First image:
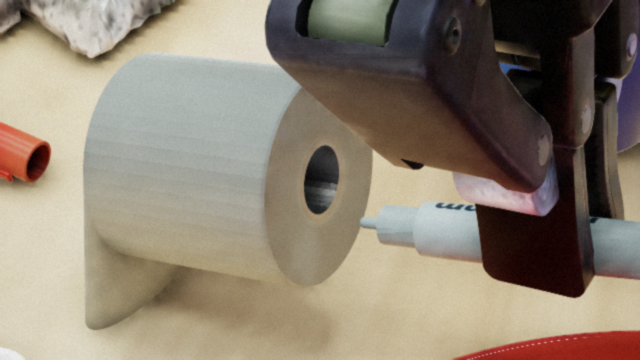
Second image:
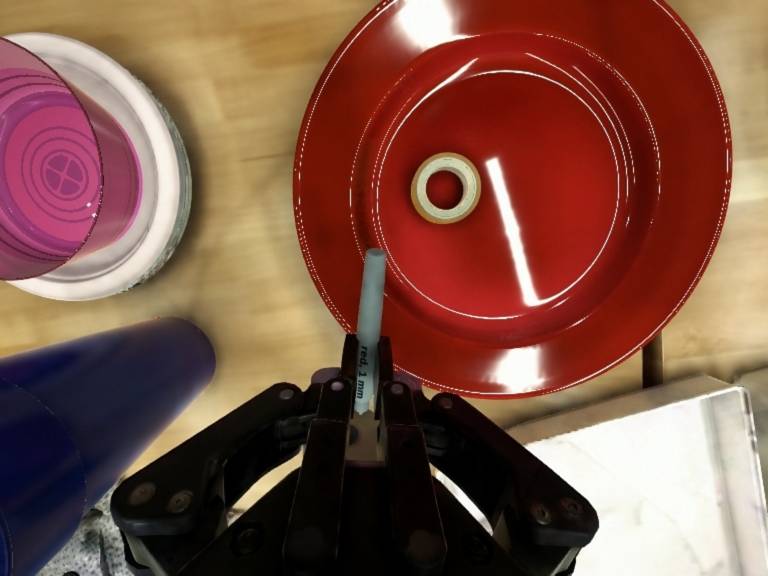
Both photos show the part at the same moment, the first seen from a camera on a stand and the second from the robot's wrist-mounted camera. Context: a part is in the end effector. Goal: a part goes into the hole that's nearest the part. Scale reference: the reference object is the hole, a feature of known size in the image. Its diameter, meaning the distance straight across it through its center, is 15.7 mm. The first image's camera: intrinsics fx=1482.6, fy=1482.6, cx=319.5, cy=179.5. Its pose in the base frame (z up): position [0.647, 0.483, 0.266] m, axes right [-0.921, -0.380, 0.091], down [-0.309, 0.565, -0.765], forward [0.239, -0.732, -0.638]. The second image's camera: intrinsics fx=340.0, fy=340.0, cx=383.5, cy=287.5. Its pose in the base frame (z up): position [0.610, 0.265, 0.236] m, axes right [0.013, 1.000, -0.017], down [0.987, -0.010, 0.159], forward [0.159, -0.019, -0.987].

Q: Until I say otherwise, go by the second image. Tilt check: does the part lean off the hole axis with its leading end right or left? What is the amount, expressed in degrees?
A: left, 1°
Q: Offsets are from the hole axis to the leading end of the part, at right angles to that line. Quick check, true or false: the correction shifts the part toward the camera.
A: True
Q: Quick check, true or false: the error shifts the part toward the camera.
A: False
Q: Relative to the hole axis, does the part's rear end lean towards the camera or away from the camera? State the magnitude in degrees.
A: towards, 4°
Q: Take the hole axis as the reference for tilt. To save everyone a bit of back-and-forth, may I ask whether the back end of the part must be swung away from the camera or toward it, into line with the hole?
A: Away
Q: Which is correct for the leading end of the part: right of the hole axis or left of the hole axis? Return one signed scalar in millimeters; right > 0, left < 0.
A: 8.0
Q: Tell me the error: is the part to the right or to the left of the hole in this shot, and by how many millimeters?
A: To the right, 8.0 millimeters
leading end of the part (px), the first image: [360, 222]
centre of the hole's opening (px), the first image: [321, 179]
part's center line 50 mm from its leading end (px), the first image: [572, 244]
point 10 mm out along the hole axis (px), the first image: [360, 185]
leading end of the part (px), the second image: [360, 414]
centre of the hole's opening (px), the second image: [345, 434]
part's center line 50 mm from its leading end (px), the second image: [366, 348]
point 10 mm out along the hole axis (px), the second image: [346, 422]
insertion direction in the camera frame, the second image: [-0.08, 0.89, 0.44]
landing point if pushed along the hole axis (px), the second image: [359, 430]
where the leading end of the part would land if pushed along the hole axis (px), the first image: [308, 213]
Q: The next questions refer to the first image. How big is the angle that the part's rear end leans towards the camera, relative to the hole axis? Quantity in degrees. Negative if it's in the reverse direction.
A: 4
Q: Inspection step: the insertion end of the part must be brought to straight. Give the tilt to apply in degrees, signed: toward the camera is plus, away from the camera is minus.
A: 4°
